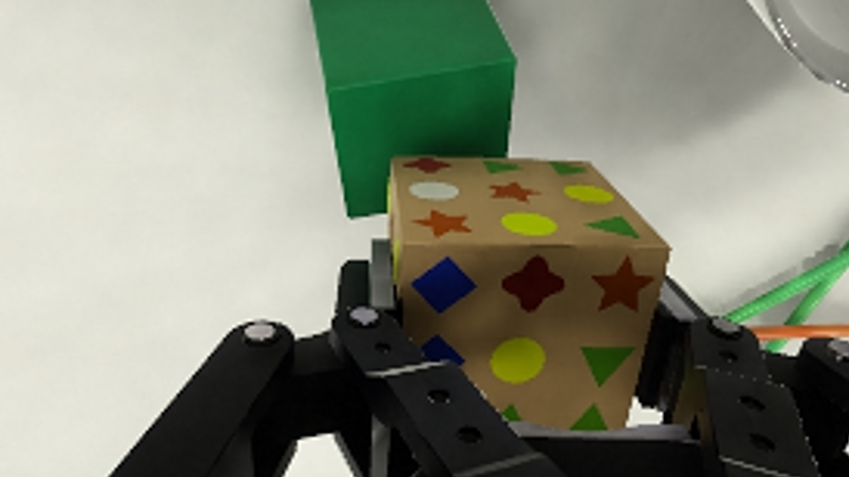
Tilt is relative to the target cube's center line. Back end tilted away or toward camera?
toward
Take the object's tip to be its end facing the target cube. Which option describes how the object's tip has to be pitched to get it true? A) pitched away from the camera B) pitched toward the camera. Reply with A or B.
B
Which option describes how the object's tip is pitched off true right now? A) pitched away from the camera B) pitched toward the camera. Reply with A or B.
A
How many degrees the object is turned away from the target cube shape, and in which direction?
9° clockwise
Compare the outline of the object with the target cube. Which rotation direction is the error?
Clockwise
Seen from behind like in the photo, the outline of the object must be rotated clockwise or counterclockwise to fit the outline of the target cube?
counterclockwise
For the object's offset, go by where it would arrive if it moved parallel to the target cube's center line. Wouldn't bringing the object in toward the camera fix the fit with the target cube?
Yes
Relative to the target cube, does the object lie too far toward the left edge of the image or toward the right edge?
It lies too far toward the right edge.
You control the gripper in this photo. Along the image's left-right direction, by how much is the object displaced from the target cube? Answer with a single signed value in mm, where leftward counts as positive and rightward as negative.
-6 mm
